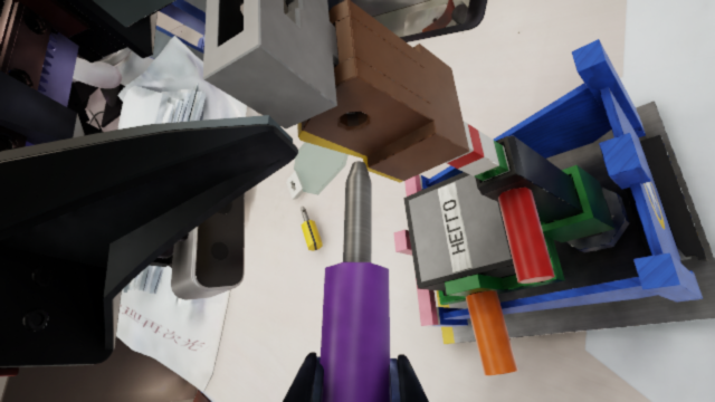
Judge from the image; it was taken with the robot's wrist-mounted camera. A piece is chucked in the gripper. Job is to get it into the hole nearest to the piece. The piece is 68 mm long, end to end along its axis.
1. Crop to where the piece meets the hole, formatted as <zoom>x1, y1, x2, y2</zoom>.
<zoom>260, 70, 490, 300</zoom>
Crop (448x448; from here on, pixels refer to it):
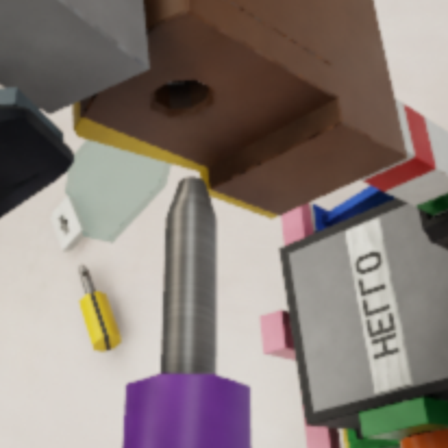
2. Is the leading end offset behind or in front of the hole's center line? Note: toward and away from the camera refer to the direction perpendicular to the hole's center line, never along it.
Behind
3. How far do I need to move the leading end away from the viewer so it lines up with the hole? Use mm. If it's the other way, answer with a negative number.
-4.0
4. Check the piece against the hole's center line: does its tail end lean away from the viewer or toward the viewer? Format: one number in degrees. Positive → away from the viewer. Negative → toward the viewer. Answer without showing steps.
-4.5
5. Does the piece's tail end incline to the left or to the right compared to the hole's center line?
Left
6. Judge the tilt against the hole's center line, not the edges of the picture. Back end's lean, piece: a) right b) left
b
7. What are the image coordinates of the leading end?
(192,182)
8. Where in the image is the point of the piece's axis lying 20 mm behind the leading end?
(189,315)
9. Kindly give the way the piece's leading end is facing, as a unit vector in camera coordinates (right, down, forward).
[0.02, -0.90, 0.44]
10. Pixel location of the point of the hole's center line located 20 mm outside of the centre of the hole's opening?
(196,228)
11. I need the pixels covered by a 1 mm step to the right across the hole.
7.1
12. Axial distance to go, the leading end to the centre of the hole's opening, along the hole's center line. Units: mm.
11.1 mm
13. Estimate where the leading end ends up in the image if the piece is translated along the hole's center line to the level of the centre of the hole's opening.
(184,113)
